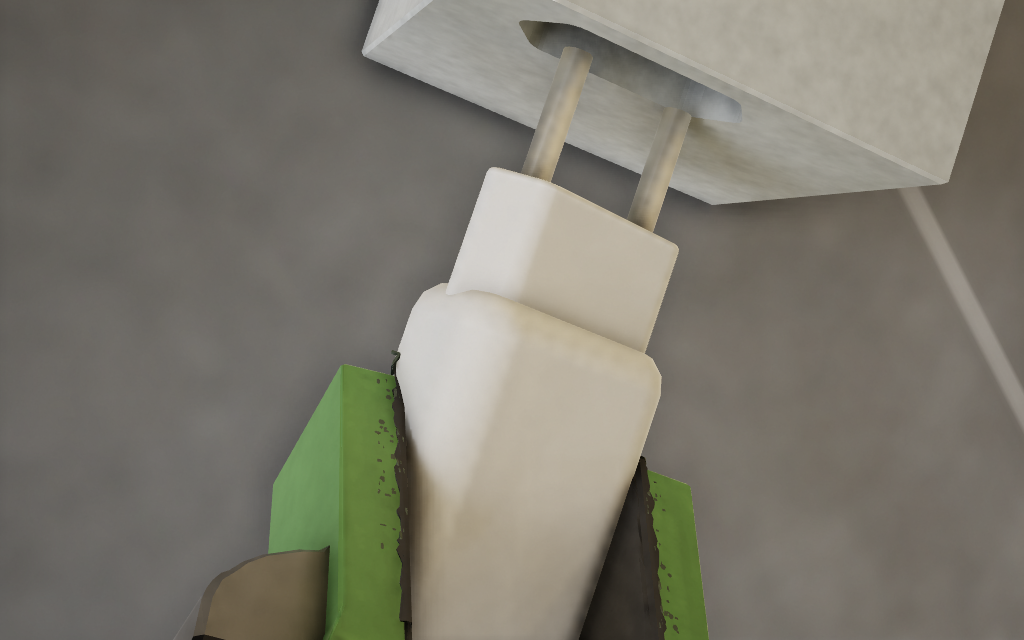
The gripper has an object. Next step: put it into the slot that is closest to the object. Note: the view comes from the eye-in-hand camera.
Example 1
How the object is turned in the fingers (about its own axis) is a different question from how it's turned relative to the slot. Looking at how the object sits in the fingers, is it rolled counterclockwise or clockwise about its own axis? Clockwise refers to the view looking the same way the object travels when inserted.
clockwise

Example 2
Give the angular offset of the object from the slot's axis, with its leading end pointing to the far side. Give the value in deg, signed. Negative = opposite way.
0

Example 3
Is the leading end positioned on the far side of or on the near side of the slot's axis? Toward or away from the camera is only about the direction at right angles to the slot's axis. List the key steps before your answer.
Leading end at (629, 84), slot at (634, 73)
Gap along the axis ≈ 0.4 mm
Pushed straight in, it lands at (630, 81)
Its miss has a component of 8.3 px to the far side
Scale that way ≈ 2.39 px/mm
Offset = 8.3 / 2.39 = 3.5 mm
Answer: far side
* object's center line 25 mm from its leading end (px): (567, 267)
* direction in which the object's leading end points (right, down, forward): [0.32, -0.94, 0.06]
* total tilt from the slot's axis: 0°
